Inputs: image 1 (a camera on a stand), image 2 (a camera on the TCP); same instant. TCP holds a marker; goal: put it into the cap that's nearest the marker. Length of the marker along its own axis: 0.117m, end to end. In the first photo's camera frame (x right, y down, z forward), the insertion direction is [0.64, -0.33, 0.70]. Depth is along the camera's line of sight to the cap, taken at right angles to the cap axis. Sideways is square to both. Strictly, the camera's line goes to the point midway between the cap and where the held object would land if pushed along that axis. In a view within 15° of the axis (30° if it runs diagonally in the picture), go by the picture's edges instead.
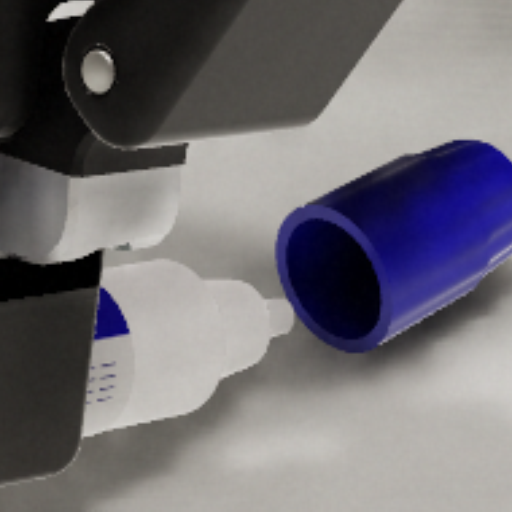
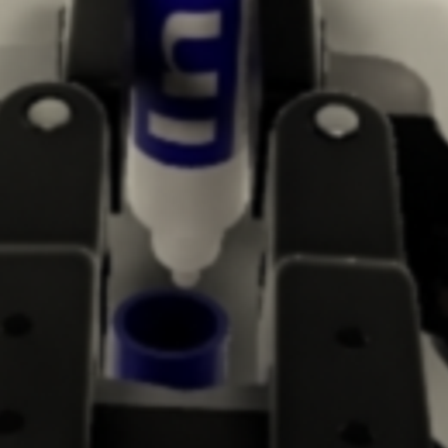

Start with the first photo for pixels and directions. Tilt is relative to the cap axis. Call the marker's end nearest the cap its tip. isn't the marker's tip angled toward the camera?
no

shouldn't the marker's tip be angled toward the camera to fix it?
yes

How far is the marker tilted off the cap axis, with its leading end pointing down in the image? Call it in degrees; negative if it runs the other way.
12.5

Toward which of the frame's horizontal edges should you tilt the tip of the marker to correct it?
Toward the top edge

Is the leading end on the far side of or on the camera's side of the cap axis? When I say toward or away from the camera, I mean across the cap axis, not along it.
far side

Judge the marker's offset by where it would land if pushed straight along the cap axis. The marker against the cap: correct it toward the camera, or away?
toward the camera

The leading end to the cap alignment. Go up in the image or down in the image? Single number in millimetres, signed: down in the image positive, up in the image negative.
-1
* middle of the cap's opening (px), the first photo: (333, 279)
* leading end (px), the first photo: (281, 315)
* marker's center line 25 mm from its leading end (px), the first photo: (126, 345)
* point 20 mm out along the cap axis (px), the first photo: (210, 346)
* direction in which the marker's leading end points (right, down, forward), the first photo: [0.62, -0.07, 0.78]
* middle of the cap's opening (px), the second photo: (170, 322)
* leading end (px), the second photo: (185, 277)
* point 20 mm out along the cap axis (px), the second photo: (173, 211)
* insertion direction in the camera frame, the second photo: [-0.02, 0.92, 0.39]
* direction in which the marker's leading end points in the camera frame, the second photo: [0.00, 0.78, 0.63]
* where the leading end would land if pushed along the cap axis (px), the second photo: (183, 313)
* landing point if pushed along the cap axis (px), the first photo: (321, 293)

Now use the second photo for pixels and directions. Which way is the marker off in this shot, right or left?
It's off to the right.

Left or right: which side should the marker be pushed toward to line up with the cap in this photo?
left
